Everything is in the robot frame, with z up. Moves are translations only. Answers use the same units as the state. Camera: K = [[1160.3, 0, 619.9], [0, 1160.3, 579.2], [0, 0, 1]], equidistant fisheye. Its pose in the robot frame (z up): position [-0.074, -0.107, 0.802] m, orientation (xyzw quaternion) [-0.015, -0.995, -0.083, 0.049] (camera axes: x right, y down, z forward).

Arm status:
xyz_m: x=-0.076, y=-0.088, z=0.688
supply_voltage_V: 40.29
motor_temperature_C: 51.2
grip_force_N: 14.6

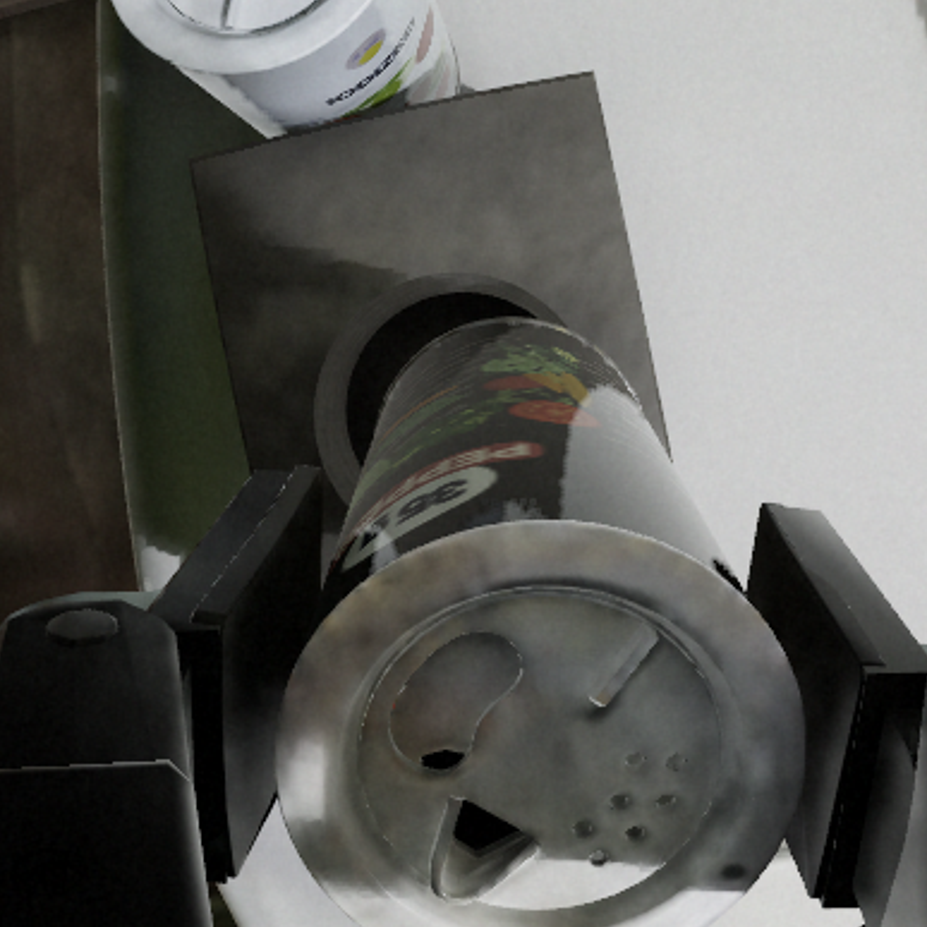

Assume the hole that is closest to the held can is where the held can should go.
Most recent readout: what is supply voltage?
40.29 V

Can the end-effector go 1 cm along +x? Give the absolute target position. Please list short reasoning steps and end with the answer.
Now at x=-0.076, y=-0.088, z=0.688
Move by x=0.010, y=0.000, z=0.000
x: -0.076 + 0.010 = -0.066
y: -0.088 + 0.000 = -0.088
z: 0.688 + 0.000 = 0.688
Answer: x=-0.066, y=-0.088, z=0.688
